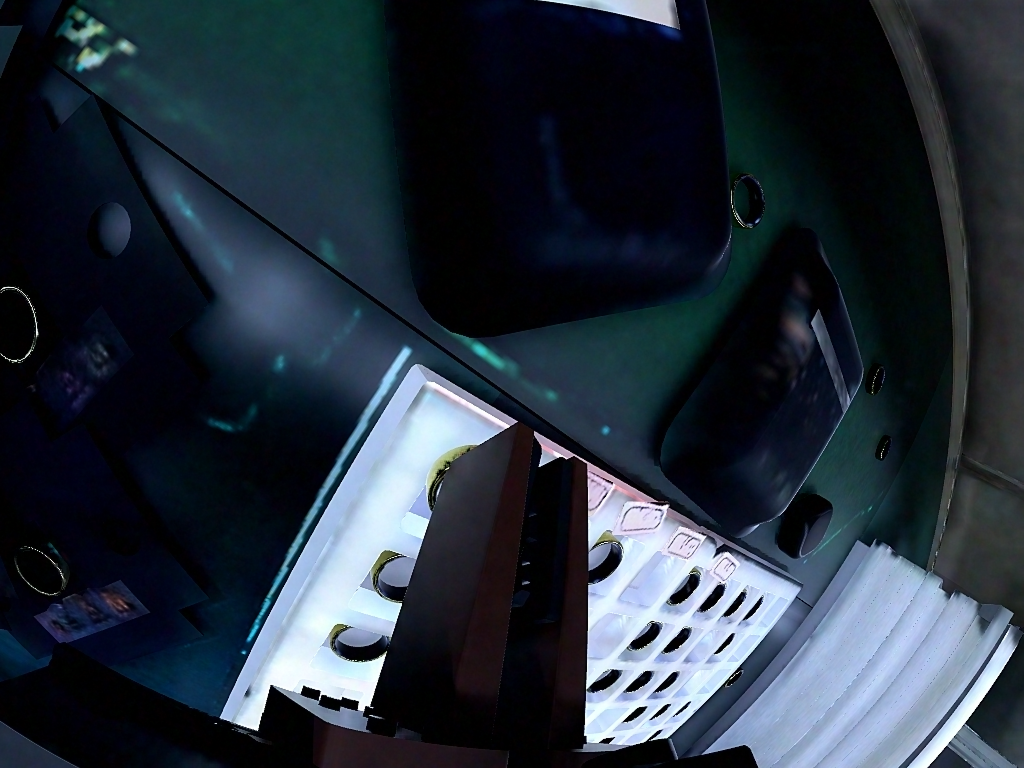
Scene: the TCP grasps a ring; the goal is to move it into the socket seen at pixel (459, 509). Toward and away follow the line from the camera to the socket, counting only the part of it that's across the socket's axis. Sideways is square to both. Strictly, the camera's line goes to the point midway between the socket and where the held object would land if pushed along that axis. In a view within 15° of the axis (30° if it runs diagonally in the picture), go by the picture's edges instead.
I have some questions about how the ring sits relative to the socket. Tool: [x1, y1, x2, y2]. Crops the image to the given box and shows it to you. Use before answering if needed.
[300, 260, 610, 570]
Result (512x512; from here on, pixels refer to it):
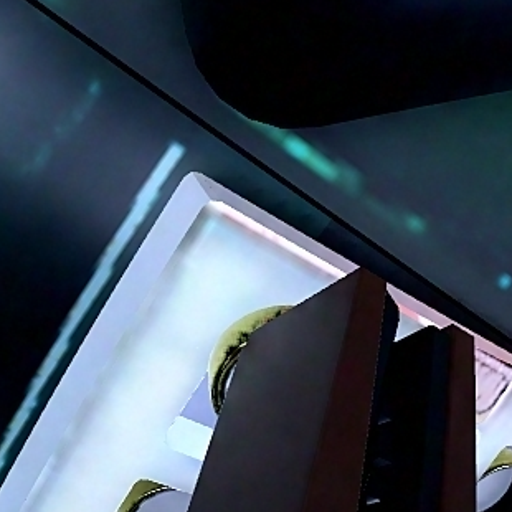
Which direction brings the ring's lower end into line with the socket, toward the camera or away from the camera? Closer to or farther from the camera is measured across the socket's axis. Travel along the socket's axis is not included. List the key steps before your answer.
Leading end at [280, 365], socket at [263, 411]
Gap along the axis ≈ 9.1 mm
Pushed straight in, it lands at [264, 339]
Its miss has a component of 62.9 px toward the camera
Scale that way ≈ 4.69 px/mm
Offset = 62.9 / 4.69 = 13.4 mm
Final answer: Away
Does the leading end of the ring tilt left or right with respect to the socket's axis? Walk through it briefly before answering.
Leading end at [280, 365]
10 mm back along its center line: [290, 404]
If it were straight, that would be at [300, 397]
The difference has a component of 11.4 px left
At about 6.67 px/mm, that's 11.4 / 6.67 = 1.7 mm
Its tail end leans asin(1.7 / 10) = 10° that way, so its leading end points right
Final answer: Right
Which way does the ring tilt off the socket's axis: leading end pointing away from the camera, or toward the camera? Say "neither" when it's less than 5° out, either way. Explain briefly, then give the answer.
If it were straight, the ring would be seen about 35° from end-on
It's seen about 37° from end-on
Its tail end leans 37 - 35 = 2° away from the camera, so its leading end points toward the camera
Final answer: neither
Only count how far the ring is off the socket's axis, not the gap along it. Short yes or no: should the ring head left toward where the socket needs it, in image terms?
Yes
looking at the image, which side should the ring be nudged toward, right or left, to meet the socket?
left
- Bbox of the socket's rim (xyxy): [161, 321, 361, 487]
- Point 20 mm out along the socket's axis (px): [298, 478]
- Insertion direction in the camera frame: [-0.37, -0.30, 0.88]
